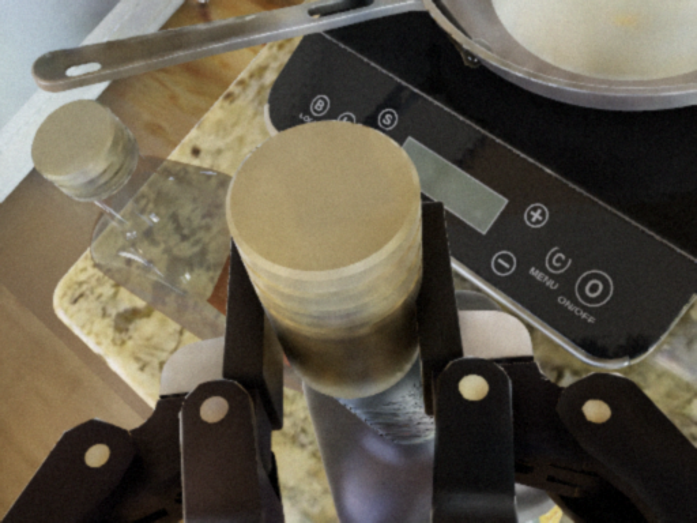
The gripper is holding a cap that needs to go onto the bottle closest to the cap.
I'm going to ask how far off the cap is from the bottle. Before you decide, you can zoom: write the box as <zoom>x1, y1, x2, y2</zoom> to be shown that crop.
<zoom>160, 103, 580, 523</zoom>
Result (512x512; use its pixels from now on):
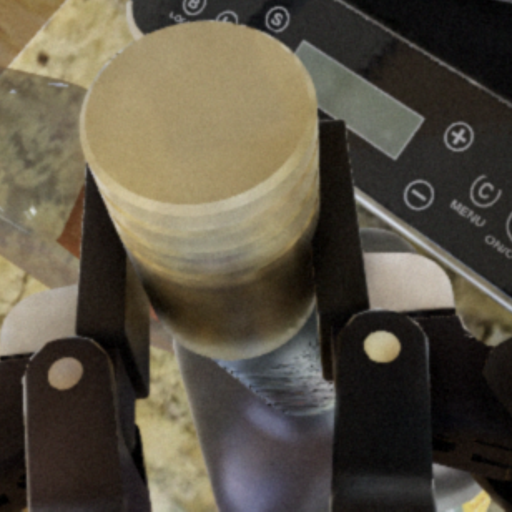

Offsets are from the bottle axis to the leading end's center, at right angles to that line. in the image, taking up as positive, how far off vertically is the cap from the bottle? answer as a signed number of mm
-2.1 mm

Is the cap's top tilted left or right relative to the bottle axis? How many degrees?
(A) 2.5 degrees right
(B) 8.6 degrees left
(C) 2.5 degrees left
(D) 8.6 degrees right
D

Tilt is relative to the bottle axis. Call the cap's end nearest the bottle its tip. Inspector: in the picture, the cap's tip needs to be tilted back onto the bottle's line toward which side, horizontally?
Right

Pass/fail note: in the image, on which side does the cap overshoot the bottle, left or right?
Right

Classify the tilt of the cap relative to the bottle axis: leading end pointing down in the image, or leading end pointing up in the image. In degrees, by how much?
8.0 degrees down

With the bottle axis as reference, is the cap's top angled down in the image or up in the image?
Up
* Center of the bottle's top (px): (252, 295)
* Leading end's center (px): (234, 279)
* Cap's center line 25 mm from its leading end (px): (218, 208)
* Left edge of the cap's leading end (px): (150, 280)
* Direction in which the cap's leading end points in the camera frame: [0.10, 0.52, 0.85]
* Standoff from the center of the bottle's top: 16.9 mm
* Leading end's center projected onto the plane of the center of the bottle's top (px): (255, 305)
